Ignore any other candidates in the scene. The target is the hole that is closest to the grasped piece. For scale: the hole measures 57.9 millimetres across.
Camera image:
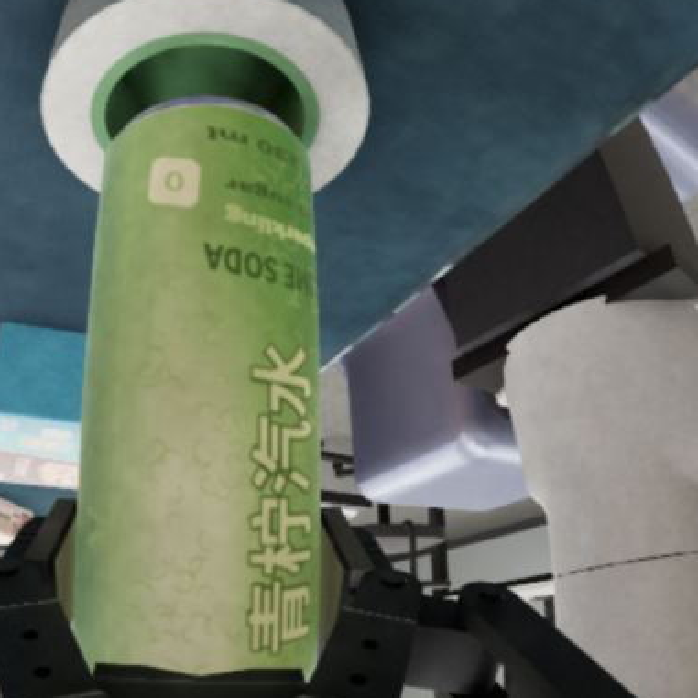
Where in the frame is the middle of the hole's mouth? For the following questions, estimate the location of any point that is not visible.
(204,122)
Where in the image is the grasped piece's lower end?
(207,150)
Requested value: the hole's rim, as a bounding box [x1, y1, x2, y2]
[104, 45, 305, 186]
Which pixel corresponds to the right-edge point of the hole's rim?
(304,126)
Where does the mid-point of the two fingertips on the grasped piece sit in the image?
(197,543)
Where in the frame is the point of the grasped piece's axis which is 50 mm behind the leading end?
(203,315)
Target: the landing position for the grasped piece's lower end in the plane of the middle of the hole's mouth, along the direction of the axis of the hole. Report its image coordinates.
(207,121)
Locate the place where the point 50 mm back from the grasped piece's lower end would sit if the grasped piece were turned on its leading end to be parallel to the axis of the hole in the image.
(205,301)
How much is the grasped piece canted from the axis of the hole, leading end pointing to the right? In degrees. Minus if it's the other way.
0
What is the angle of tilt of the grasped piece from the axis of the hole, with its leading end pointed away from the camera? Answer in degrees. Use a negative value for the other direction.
-9
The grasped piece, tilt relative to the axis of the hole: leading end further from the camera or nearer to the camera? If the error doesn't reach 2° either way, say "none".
Nearer
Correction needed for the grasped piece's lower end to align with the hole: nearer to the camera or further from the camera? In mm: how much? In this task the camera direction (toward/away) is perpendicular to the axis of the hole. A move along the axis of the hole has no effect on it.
Further, 0.5 mm
